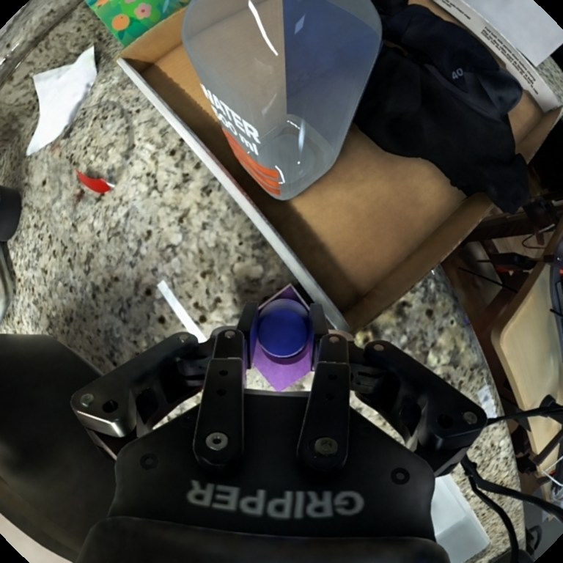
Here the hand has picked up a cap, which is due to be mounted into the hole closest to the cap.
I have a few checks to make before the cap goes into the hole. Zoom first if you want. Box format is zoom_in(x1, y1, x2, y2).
zoom_in(220, 250, 360, 390)
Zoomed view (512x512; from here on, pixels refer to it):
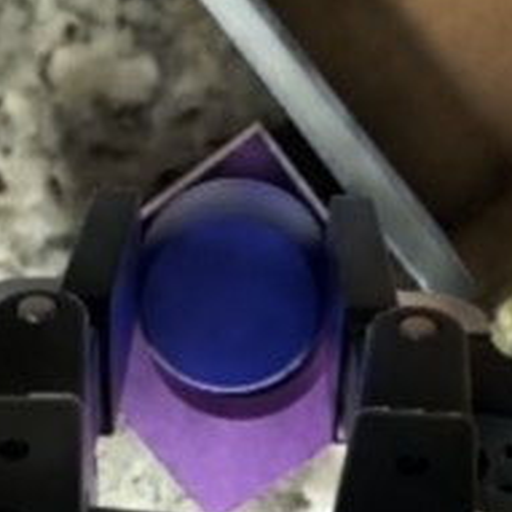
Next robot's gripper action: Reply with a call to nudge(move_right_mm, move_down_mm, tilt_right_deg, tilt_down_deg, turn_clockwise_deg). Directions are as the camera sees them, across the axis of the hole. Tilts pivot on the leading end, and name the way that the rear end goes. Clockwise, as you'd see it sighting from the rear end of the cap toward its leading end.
nudge(0.9, 12.6, 0, -1, 0)
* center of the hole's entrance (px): x=240, y=334
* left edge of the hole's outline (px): x=146, y=332
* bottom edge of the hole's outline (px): x=239, y=421
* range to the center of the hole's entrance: 16.7 cm
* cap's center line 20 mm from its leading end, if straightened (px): x=229, y=302
